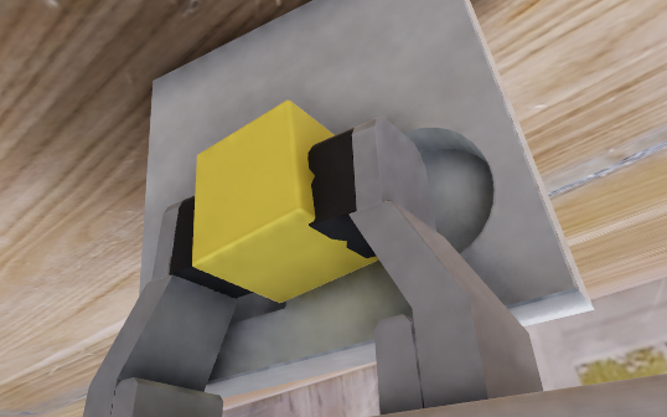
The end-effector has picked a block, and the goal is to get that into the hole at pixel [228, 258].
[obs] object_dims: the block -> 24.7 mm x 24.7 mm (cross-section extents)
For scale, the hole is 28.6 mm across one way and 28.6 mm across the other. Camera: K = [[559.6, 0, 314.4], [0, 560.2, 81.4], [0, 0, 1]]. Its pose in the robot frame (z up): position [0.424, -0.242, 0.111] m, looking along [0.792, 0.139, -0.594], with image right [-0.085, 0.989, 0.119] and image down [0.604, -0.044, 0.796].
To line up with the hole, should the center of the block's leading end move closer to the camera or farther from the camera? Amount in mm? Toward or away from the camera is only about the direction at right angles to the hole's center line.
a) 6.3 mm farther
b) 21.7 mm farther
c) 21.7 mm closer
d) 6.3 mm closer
b
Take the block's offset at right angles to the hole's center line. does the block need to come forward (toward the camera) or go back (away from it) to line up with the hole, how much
back, 21.7 mm
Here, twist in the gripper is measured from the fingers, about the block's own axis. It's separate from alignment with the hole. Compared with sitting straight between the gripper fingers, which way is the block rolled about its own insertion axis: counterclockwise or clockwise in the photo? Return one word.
counterclockwise
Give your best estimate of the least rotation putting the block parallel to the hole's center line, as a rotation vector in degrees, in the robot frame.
[-4, 5, -6]
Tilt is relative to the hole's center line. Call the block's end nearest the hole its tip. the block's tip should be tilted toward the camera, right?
no
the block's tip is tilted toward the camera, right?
yes
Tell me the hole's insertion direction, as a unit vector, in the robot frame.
[0.82, 0.57, 0.00]
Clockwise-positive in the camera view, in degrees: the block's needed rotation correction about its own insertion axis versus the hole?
4°
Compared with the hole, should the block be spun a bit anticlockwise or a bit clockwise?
clockwise
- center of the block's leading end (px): (321,226)
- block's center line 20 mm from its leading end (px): (258,189)
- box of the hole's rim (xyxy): [178, 182, 286, 339]
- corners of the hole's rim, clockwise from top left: (181,218), (275,182), (286,307), (178,339)
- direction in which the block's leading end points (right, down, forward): [0.60, 0.51, 0.62]
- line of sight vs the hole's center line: 41°
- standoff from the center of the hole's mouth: 2.6 mm
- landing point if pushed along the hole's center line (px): (327,230)
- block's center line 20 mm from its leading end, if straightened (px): (268,195)
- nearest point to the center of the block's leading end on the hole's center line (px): (221,255)
